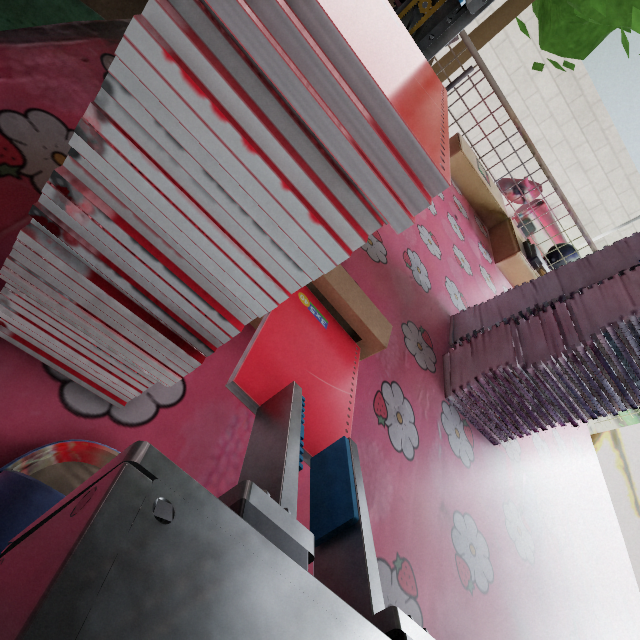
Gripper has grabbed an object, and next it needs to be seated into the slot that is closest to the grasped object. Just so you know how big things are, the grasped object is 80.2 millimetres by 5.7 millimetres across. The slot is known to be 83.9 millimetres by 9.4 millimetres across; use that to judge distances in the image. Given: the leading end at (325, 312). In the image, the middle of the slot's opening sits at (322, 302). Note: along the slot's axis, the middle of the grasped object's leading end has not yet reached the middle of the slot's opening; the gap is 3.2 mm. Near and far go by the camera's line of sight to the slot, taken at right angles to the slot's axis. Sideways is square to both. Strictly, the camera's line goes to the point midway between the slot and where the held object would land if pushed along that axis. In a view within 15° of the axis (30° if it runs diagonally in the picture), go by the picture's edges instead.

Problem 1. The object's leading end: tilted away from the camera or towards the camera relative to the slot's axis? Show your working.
If it were straight, the object would be seen about 38° from end-on
It's seen about 29° from end-on
Its back end leans 38 - 29 = 9° towards the camera, so its leading end points away from the camera
=> Away
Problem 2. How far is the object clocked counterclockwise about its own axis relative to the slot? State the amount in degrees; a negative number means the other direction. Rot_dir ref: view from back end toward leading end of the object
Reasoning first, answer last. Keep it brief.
Across its leading end, its midline runs from (289, 272) to (357, 350)
Matched to the slot, that would run from (289, 273) to (358, 349)
So it's rolled about 1° clockwise
=> -1
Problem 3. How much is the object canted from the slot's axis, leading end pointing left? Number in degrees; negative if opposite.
5
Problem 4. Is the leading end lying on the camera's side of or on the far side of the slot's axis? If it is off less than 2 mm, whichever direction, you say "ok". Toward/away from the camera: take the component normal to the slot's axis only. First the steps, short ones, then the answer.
Leading end at (325, 312), slot at (322, 302)
Gap along the axis ≈ 3.2 mm
Pushed straight in, it lands at (326, 310)
Its miss has a component of 5.4 px away from the camera
Scale that way ≈ 1.07 px/mm
Offset = 5.4 / 1.07 = 5.0 mm
=> Far side
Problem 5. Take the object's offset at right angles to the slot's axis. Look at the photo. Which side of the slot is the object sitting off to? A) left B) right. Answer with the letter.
B
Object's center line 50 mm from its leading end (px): (314, 349)
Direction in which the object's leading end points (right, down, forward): [0.15, -0.48, 0.86]
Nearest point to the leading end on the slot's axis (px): (321, 305)
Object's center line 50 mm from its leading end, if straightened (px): (303, 354)
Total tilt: 10°
